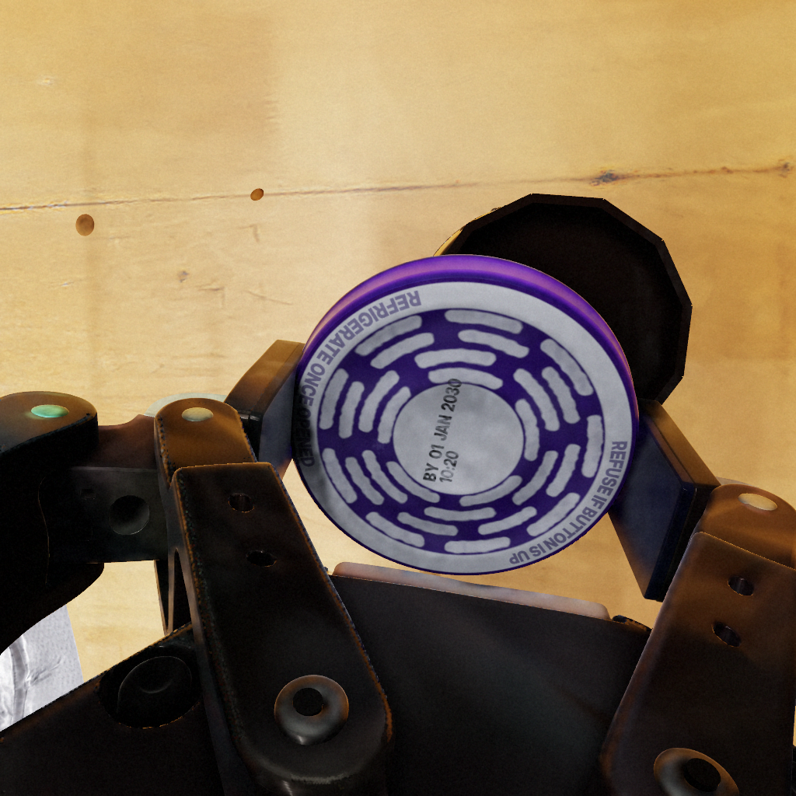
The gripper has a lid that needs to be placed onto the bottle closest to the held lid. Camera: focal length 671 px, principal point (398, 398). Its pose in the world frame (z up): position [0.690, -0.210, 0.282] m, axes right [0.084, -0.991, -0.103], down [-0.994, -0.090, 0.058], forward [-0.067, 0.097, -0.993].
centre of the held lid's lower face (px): (458, 419)
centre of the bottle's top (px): (552, 328)
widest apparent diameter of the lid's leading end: 342 px
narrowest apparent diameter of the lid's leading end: 297 px
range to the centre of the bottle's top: 15.3 cm
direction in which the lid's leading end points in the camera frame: [0.11, -0.46, 0.88]
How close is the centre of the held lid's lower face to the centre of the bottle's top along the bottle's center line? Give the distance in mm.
Hard to tell when looking along the axis: about 5 to 21 mm. A look from the side would help.
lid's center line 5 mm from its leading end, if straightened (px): (458, 422)
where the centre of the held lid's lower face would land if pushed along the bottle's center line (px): (459, 412)
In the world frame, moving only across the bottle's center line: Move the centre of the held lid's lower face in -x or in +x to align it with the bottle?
+x
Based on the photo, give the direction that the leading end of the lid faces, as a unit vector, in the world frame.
[0.41, 0.02, -0.91]
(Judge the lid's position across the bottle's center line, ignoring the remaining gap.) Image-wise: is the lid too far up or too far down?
Too far down
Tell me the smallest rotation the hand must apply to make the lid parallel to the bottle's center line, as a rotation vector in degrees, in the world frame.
[-1, 24, 0]
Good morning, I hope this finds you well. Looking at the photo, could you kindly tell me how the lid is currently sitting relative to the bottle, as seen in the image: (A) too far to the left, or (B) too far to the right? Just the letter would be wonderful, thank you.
A
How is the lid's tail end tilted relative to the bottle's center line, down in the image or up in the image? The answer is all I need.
down
